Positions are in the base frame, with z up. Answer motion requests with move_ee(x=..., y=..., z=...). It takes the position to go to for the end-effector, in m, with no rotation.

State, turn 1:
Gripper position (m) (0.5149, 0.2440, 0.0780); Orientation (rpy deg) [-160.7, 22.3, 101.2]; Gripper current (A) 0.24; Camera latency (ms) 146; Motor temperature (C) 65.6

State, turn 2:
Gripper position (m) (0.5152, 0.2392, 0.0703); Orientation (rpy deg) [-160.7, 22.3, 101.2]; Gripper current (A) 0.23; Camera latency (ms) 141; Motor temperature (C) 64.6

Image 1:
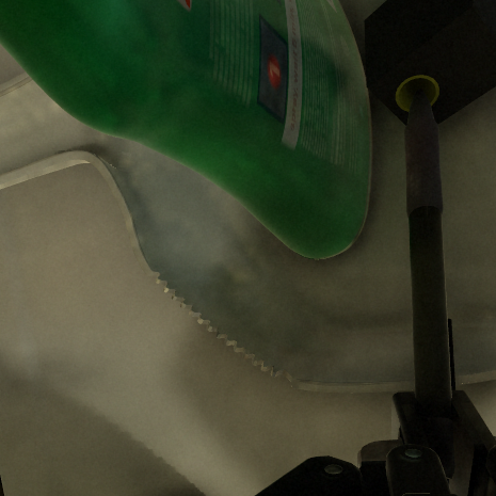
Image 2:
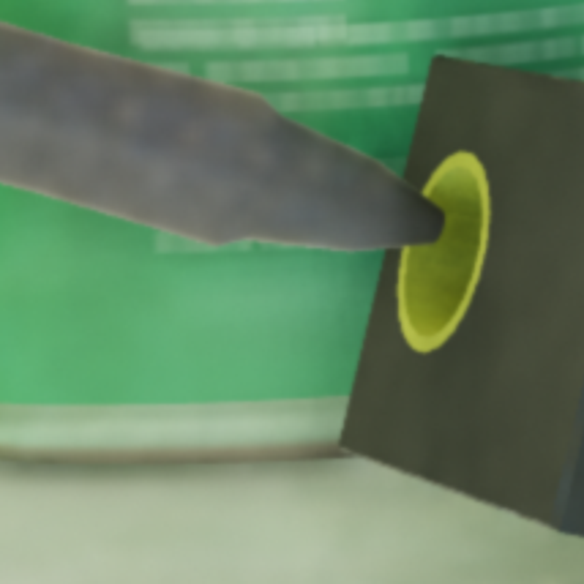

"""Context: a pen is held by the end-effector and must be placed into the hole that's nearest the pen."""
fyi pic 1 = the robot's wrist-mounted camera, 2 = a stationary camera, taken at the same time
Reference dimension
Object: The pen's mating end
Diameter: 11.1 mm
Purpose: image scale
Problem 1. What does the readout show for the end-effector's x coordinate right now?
0.5152 m
